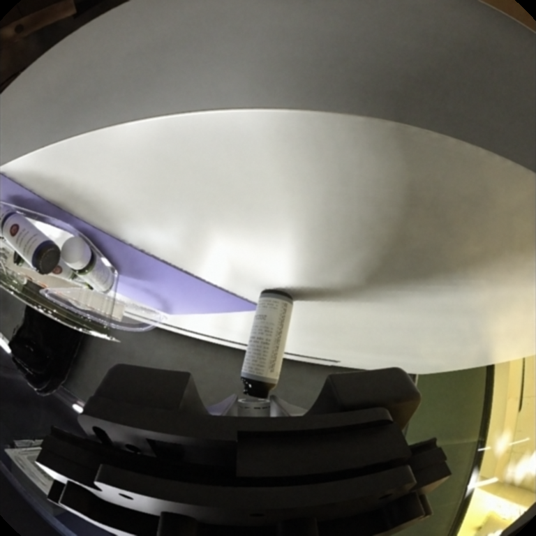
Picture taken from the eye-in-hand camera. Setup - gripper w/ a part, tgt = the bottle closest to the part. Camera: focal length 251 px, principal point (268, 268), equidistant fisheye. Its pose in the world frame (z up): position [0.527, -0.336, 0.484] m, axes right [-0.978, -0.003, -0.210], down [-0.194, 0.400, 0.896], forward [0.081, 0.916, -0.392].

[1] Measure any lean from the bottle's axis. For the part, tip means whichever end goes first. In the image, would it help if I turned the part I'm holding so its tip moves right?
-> Yes
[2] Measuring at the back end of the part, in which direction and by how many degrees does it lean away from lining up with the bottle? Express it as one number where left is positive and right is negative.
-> -11.6°
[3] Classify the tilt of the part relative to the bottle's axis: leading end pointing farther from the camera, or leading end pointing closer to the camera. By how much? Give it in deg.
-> closer, 0.2°
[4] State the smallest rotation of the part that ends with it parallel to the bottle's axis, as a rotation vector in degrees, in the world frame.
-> [1, 12, 0]
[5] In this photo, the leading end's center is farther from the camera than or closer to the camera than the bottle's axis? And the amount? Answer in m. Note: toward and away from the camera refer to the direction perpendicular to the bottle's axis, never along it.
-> Can't tell exactly from this view: probably between 0.018 m closer and 0.008 m farther. I'd look again from closer, or from another side.
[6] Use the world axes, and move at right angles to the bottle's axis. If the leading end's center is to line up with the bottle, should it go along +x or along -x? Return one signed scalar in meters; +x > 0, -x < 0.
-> 0.000
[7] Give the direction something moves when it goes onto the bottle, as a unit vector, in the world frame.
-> [0.00, 0.00, -1.00]
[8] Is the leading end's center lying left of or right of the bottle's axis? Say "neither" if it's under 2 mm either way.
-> neither
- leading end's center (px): (254, 400)
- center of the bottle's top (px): (255, 395)
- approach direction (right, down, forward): [0.21, -0.90, 0.39]
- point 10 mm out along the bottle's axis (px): (252, 410)
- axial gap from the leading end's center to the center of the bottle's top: 0.004 m
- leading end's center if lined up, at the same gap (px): (254, 400)
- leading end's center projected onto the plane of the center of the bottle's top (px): (255, 395)
